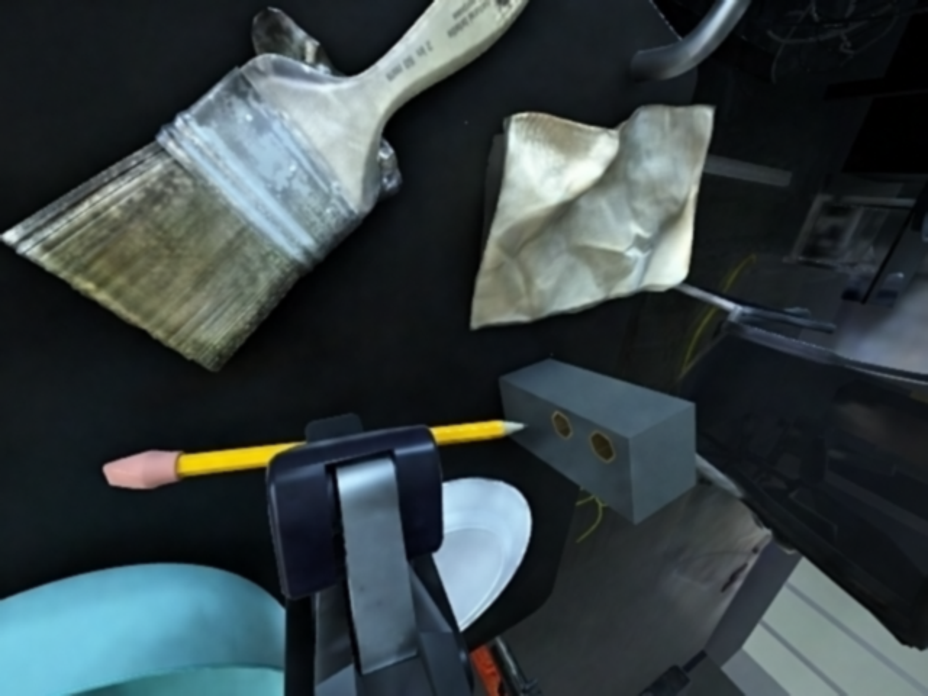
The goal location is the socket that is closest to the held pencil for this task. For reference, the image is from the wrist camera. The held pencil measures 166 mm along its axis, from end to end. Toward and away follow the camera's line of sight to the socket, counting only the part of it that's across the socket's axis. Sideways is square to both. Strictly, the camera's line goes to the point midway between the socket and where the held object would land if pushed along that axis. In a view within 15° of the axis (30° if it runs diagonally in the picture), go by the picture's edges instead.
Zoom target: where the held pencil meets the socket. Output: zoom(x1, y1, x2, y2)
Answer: zoom(470, 330, 620, 480)
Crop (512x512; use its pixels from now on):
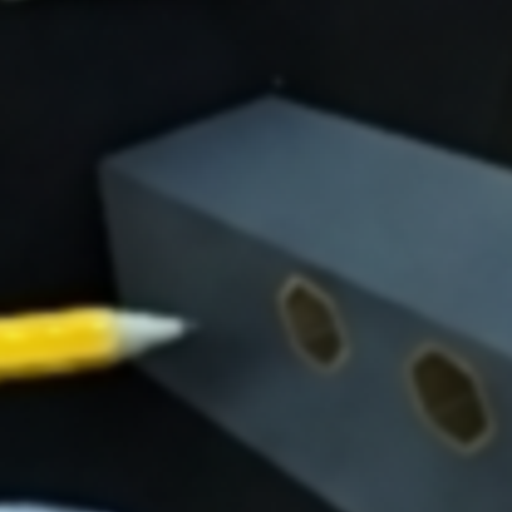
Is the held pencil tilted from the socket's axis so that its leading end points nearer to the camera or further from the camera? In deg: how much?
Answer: nearer, 2.2°
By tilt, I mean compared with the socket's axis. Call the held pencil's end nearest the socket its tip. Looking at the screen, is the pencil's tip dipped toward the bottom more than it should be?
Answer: Yes
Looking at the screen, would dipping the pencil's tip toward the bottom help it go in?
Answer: No
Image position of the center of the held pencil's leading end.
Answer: [197, 325]
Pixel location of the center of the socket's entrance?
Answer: [312, 325]
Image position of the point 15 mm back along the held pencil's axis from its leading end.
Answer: [98, 337]
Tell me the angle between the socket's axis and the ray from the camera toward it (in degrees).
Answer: 57.8°
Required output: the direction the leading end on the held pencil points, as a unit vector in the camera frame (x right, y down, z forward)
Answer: [0.96, -0.05, 0.27]
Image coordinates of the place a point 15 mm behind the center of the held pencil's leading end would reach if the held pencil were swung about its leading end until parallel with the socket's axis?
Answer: [108, 366]
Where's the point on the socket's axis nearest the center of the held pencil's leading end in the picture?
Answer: [214, 371]
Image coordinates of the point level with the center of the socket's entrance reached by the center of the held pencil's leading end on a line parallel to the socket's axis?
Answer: [295, 281]
